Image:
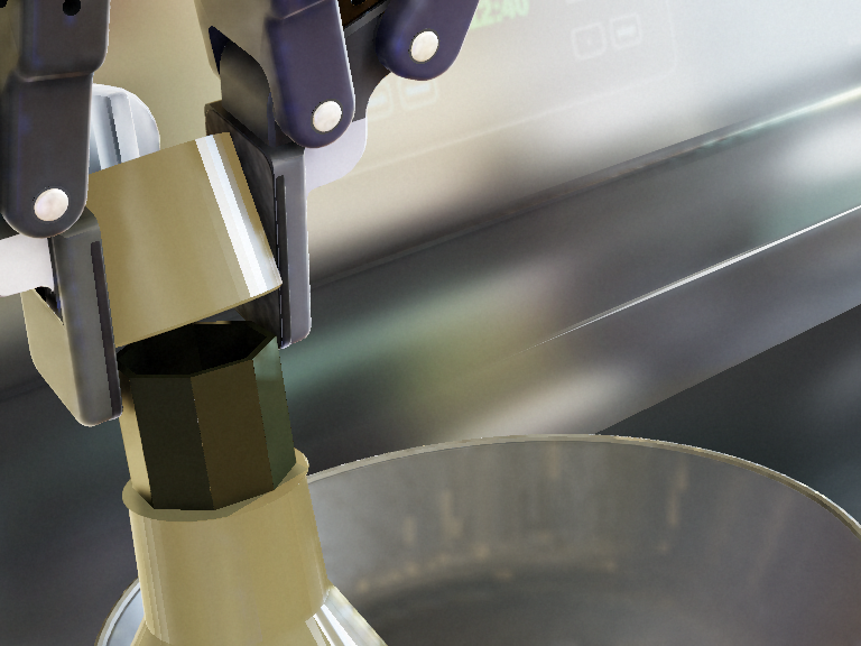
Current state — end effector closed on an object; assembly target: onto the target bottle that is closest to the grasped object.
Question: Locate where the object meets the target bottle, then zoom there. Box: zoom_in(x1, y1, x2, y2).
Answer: zoom_in(0, 100, 380, 480)
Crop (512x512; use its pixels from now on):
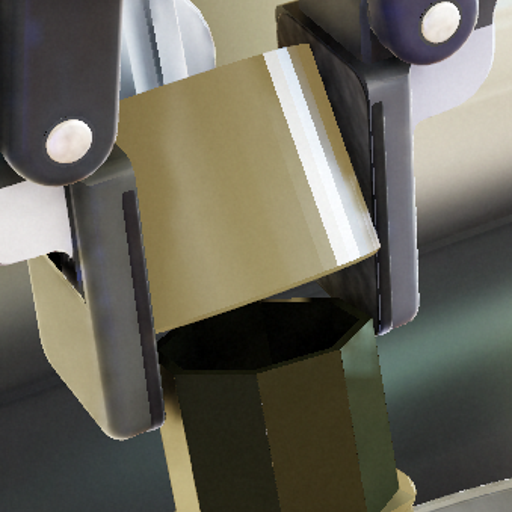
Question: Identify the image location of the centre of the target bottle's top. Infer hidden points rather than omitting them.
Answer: [259, 334]
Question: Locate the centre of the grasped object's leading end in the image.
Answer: [252, 295]
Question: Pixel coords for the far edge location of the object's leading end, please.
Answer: [257, 287]
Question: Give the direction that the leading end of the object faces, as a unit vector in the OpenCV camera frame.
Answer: [0.32, 0.94, 0.10]
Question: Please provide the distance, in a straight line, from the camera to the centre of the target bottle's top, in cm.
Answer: 25.5 cm
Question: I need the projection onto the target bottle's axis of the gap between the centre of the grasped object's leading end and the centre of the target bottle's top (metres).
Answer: 0.005 m
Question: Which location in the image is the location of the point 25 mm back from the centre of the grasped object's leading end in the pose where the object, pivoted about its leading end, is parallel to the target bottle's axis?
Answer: [215, 88]
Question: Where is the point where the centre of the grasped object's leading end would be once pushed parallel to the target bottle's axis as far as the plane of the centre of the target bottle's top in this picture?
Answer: [259, 332]
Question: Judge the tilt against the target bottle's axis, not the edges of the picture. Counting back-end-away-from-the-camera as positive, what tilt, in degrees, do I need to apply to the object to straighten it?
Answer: -15 degrees
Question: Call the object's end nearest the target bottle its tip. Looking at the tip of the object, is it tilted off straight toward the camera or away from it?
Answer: Toward
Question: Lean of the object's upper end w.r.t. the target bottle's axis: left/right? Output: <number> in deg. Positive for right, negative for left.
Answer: -10
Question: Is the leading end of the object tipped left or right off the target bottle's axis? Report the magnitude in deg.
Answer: Right, 10°
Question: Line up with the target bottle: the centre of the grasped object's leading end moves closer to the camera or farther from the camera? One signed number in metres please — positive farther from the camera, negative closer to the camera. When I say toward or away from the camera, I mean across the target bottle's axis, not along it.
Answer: -0.001
